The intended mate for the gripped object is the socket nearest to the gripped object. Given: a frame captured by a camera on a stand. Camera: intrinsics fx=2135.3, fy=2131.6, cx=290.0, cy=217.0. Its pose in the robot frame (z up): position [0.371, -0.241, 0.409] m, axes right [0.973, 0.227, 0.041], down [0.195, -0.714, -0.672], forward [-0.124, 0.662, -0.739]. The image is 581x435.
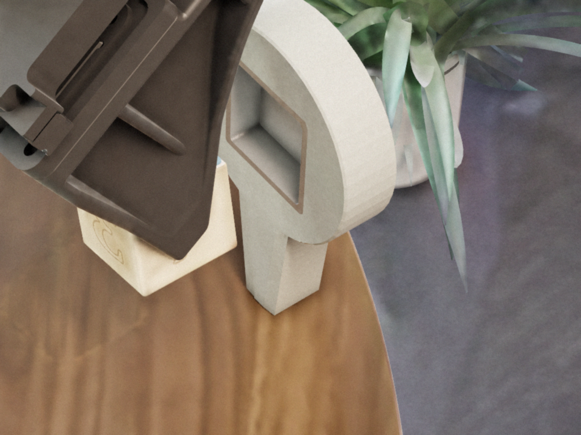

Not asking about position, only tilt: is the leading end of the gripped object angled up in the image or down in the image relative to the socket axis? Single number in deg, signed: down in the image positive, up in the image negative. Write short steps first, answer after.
Leading end at (200, 177)
20 mm back along its center line: (138, 210)
If it were straight, that would be at (138, 210)
The difference has a component of 0.4 px down in the image
At about 3.85 px/mm, that's 0.4 / 3.85 = 0.1 mm
Its rear end leans asin(0.1 / 20) = 0° that way
Answer: 0
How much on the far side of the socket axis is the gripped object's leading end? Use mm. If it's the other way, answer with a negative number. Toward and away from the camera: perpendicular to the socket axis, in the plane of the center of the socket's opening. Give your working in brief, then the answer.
Leading end at (200, 177), socket at (265, 132)
Gap along the axis ≈ 22.0 mm
Pushed straight in, it lands at (266, 142)
Its miss has a component of 3.2 px farther from the camera
Scale that way ≈ 1.68 px/mm
Offset = 3.2 / 1.68 = 1.9 mm
Answer: 1.9
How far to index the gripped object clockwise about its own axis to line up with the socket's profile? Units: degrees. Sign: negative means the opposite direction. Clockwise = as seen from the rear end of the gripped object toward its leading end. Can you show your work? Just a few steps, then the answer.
Across its leading end, its midline runs from (194, 131) to (206, 221)
Matched to the socket, that would run from (200, 136) to (200, 216)
So it's rolled about 10° counterclockwise
Answer: 10
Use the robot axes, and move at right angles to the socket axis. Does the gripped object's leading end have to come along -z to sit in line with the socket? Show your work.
Move down in the image ≈ -2.3 mm, along [0.63, -0.50, -0.60]
Move farther from the camera ≈ -1.9 mm, along [-0.47, 0.37, -0.80]
z: -2.3 × -0.6 + -1.9 × -0.8 = 2.9 mm
Answer: No
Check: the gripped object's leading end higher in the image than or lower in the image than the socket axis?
Lower
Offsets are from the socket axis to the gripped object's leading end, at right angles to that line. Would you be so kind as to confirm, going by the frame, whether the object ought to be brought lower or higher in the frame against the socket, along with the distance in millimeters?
Higher, 2.3 mm
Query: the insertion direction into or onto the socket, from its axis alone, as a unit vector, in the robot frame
[0.62, 0.78, 0.00]
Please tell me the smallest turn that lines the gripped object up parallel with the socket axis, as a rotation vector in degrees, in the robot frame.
[-1, 0, 0]
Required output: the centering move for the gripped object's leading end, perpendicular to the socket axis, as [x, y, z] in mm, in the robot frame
[-0.5, 0.4, 2.9]
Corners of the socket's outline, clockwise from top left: (231, 58), (302, 123), (298, 206), (230, 142)
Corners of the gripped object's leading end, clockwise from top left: (161, 107), (227, 156), (239, 246), (175, 196)
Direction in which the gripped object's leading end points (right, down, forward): [0.79, -0.44, 0.43]
